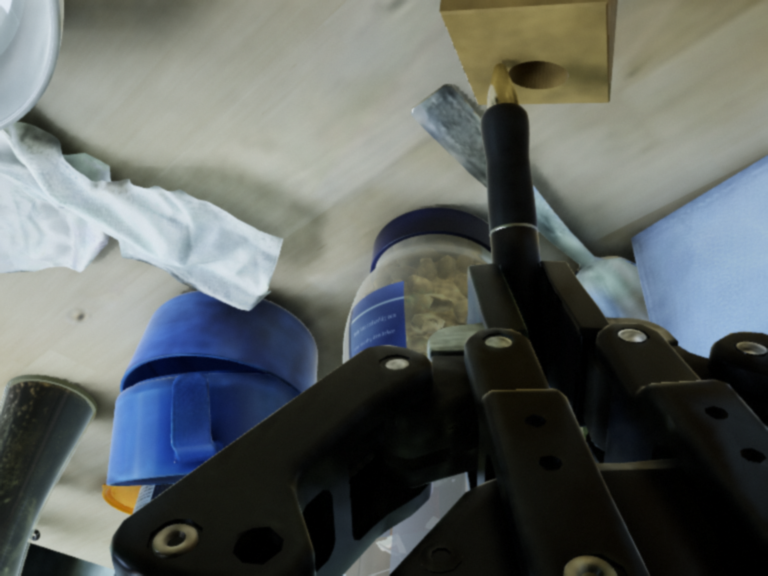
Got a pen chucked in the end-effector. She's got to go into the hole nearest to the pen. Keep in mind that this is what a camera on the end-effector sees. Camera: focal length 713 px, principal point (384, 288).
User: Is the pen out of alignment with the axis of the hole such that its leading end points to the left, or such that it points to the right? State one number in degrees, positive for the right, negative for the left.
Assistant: -10
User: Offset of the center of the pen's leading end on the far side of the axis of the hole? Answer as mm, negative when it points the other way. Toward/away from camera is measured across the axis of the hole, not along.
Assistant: -6.5
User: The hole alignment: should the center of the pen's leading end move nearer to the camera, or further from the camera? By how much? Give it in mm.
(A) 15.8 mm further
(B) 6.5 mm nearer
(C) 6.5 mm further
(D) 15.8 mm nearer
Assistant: C
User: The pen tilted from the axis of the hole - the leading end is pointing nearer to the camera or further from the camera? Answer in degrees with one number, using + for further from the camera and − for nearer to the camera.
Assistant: 7
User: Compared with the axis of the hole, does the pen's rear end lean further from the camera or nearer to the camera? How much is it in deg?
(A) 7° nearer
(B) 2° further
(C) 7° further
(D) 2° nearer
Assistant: A
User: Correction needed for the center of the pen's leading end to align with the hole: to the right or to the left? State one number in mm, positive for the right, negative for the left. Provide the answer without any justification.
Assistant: 10.2
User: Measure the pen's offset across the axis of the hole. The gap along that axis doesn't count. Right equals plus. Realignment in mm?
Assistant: 10.2 mm
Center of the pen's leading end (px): (499, 66)
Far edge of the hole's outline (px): (535, 89)
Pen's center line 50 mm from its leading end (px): (515, 246)
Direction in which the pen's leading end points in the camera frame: [-0.02, -0.95, 0.30]
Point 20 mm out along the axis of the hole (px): (531, 146)
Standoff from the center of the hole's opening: 1.2 mm
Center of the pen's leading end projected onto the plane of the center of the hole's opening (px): (500, 61)
